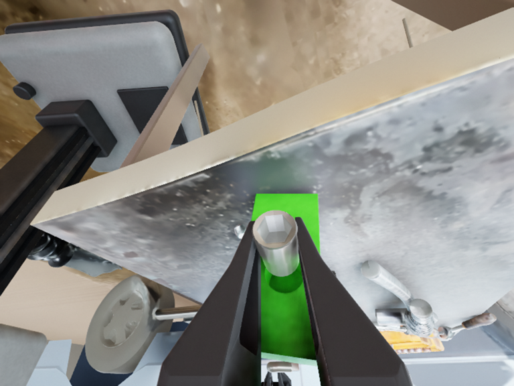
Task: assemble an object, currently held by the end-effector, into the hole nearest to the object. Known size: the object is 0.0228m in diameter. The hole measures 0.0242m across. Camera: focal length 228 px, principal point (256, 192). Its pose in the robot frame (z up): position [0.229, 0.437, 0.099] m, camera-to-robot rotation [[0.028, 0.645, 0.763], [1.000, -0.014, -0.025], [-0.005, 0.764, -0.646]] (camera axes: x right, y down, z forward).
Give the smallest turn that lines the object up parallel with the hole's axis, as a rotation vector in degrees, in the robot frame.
[0, 0, -1]
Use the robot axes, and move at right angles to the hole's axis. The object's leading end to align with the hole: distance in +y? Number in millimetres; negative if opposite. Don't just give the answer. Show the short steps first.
Move right ≈ 0.3 mm, along [-0.13, 0.98, -0.11]
Move away from the camera ≈ -7.1 mm, along [0.01, -0.11, -0.99]
y: 0.3 × 0.98 + -7.1 × -0.11 = 1.1 mm
Final answer: 1.1
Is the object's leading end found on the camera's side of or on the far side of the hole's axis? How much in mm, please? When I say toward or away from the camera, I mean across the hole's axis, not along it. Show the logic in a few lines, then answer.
Leading end at (281, 259), hole at (284, 272)
Gap along the axis ≈ 3.5 mm
Pushed straight in, it lands at (281, 261)
Its miss has a component of 11.1 px away from the camera
Scale that way ≈ 1.57 px/mm
Offset = 11.1 / 1.57 = 7.1 mm
Final answer: 7.1 mm to the far side
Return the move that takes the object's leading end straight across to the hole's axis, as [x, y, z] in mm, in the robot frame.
[-0.1, 1.0, 7.0]
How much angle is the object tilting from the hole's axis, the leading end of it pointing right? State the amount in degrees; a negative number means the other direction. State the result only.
1
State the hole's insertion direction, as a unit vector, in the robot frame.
[0.99, 0.13, 0.00]
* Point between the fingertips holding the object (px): (276, 224)
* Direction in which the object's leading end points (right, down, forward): [0.18, 0.63, 0.76]
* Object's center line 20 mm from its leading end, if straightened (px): (278, 244)
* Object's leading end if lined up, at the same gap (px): (283, 270)
